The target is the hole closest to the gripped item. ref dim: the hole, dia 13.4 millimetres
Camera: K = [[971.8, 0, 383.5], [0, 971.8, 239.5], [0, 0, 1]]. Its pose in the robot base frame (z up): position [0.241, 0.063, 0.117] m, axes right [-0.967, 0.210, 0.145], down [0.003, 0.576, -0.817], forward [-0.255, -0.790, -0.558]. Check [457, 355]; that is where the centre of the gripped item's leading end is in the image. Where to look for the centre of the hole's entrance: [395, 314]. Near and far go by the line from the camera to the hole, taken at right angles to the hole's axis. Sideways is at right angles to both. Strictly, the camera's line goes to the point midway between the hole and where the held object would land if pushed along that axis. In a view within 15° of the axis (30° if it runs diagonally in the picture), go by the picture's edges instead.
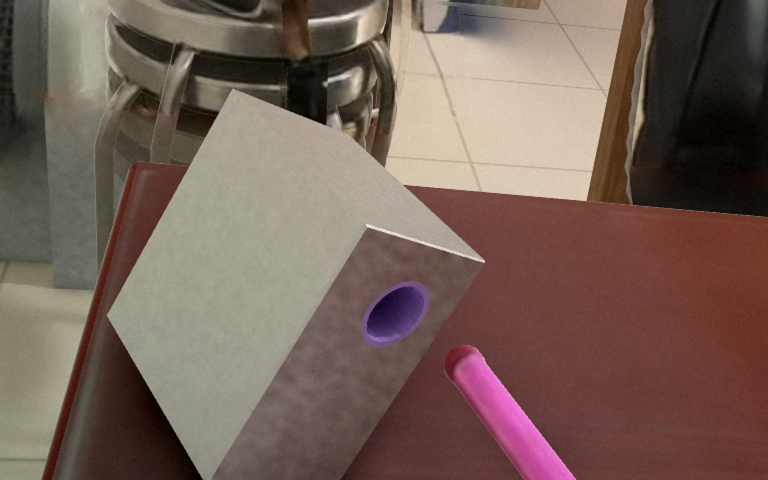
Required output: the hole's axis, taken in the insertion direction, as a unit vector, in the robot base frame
[0.35, -0.94, 0.00]

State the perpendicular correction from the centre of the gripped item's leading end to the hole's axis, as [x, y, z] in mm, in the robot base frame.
[6.1, 2.2, 2.6]

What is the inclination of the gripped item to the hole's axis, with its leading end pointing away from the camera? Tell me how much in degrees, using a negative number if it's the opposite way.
-2

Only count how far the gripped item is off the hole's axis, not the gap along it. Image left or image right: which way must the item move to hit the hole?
Image left

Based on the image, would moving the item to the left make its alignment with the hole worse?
No

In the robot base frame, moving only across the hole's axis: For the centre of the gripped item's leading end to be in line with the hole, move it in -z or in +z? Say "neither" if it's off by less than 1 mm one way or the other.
+z

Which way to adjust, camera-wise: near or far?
Near.

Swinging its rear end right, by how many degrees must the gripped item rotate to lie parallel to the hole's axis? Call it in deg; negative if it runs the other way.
5

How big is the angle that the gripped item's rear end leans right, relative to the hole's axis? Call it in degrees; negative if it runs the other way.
-5
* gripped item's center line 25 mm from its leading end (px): [530, 453]
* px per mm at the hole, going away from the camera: 3.1
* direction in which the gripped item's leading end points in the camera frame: [-0.47, -0.62, 0.63]
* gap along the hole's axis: 12.8 mm
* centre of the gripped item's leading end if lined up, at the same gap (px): [432, 354]
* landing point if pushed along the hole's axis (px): [420, 316]
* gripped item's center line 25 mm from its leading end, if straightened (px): [538, 443]
